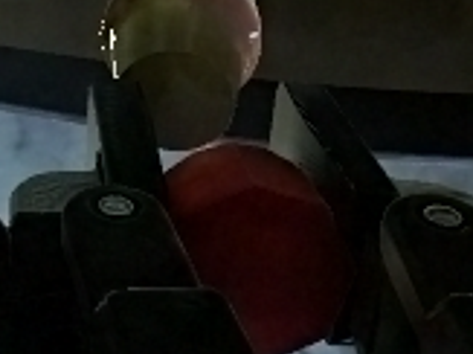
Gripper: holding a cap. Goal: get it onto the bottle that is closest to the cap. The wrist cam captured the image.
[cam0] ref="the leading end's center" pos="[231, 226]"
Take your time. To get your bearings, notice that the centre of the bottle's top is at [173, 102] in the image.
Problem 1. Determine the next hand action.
Swing the cap's tail end 11.6° left and 14.9° away from the camera, pivoting on its leading end. Move the cap 9 mm left and 4 mm towards the camera. Then slide it straight on.
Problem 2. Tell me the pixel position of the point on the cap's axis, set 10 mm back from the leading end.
[248, 260]
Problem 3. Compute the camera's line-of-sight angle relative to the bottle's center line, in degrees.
33.2
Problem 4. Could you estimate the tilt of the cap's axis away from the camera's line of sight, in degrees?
27.5
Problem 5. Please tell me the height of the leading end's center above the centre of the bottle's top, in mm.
23
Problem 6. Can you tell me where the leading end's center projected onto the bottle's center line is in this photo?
[164, 196]
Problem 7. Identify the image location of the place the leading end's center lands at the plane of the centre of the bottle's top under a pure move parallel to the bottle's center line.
[233, 129]
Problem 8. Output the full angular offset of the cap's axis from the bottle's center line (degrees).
18.8
